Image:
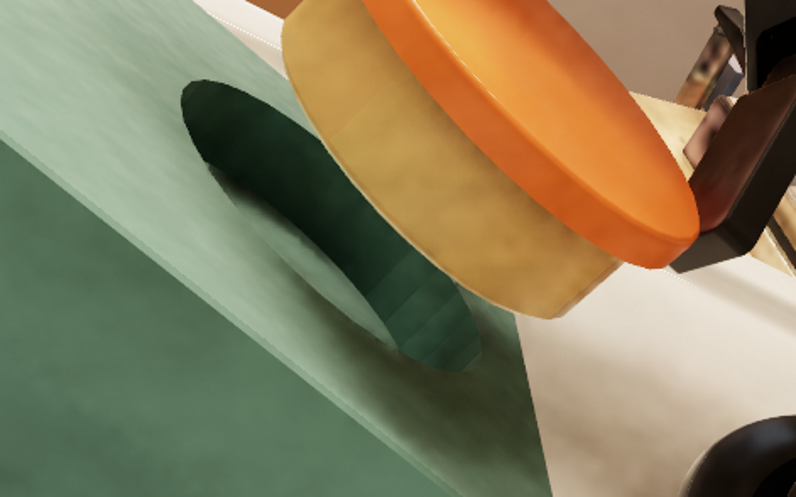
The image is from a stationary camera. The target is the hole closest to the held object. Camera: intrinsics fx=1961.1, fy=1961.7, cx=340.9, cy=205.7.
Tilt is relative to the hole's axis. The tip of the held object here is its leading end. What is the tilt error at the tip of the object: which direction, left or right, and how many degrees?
Left, 3°
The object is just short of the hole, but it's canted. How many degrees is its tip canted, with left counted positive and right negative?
+3°
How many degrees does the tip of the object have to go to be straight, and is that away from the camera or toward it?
4°, toward the camera
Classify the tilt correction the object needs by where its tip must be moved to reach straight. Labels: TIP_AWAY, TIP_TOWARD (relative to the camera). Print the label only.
TIP_TOWARD
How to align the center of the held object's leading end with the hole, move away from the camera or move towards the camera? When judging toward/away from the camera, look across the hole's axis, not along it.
Away
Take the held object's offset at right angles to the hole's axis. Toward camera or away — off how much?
9 mm toward the camera.
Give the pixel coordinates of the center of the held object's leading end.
(423, 168)
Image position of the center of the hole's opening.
(335, 222)
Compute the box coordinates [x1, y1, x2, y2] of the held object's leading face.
[275, 21, 563, 324]
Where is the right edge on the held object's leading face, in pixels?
(560, 313)
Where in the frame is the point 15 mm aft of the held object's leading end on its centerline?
(485, 109)
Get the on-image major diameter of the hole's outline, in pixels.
403
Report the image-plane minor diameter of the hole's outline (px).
114
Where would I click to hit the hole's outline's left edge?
(190, 81)
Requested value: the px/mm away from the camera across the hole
1.6
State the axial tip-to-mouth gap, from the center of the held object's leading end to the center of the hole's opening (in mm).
20
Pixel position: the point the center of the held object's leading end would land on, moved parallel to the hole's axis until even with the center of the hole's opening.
(343, 250)
